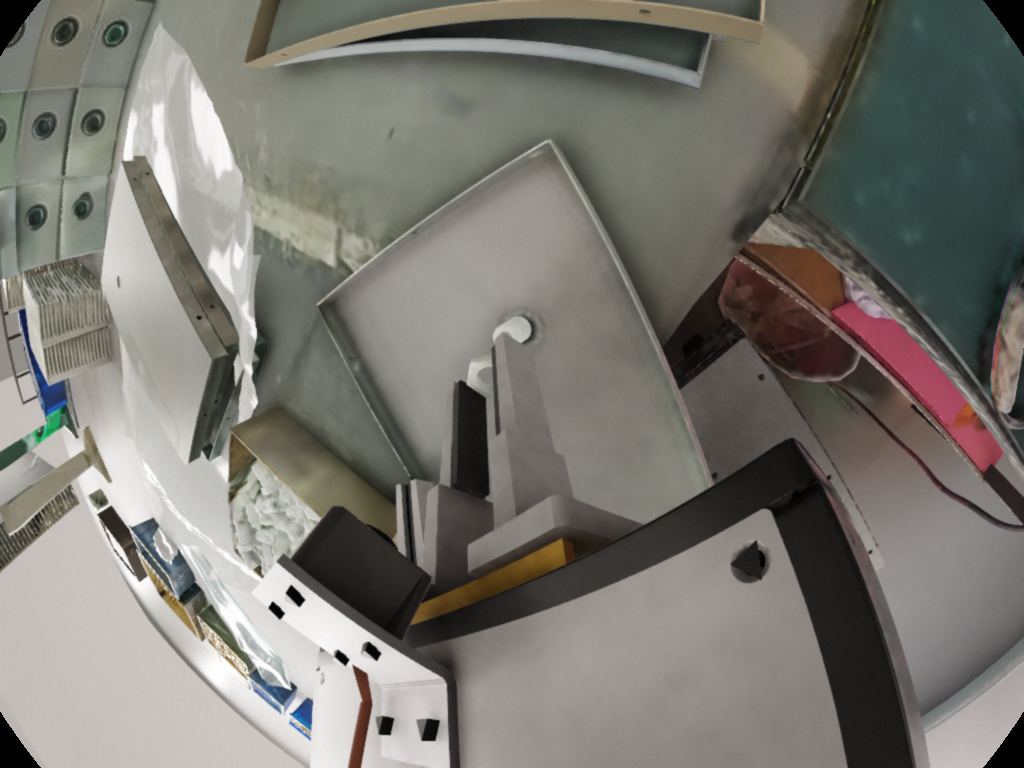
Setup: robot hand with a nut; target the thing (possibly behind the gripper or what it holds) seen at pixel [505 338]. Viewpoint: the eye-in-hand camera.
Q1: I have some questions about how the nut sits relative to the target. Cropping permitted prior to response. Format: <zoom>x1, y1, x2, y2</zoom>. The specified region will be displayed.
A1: <zoom>430, 300, 540, 410</zoom>
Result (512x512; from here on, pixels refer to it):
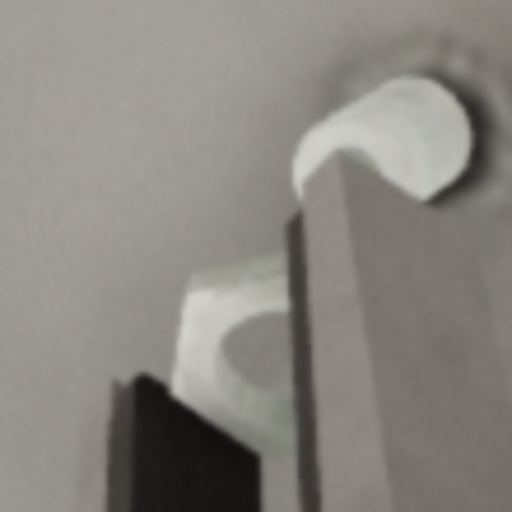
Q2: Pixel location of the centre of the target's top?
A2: (350, 178)
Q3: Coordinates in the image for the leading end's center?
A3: (291, 341)
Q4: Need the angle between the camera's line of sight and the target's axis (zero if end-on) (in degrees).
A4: 25°
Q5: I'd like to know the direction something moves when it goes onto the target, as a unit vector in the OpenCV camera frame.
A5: [0.34, -0.33, 0.88]
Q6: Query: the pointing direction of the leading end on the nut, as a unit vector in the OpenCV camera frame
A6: [0.07, -0.63, 0.78]
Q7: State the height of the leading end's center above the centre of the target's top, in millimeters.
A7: 19.7 mm
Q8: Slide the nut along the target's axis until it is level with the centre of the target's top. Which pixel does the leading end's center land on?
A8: (377, 271)
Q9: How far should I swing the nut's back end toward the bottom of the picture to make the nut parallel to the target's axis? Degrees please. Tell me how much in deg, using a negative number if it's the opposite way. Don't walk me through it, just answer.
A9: -18
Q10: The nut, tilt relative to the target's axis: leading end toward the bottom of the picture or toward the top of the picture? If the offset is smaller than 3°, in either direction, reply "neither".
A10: Up
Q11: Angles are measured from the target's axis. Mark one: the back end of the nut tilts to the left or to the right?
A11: right
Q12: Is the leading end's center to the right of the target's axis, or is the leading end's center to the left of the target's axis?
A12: Right
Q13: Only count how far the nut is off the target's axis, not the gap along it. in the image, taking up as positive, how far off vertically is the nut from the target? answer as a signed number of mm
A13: -8.1 mm
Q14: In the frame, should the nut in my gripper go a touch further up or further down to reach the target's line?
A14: up
